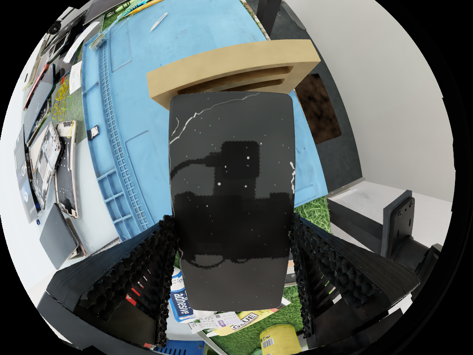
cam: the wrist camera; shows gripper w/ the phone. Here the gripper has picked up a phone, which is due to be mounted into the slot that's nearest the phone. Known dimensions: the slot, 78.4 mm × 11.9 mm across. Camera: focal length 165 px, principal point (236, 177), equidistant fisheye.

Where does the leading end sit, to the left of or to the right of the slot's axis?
Left
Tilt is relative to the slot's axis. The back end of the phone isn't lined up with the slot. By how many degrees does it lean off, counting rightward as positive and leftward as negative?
-14°
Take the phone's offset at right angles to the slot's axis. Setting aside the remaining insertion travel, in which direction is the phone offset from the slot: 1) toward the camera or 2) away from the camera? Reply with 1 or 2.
1
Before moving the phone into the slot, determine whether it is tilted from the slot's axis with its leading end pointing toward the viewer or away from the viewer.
Away
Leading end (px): (231, 93)
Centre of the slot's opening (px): (236, 78)
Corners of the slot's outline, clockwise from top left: (173, 92), (294, 65), (289, 73), (179, 98)
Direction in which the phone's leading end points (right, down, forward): [-0.01, -1.00, -0.10]
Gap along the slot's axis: 10 mm
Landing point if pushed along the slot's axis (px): (226, 78)
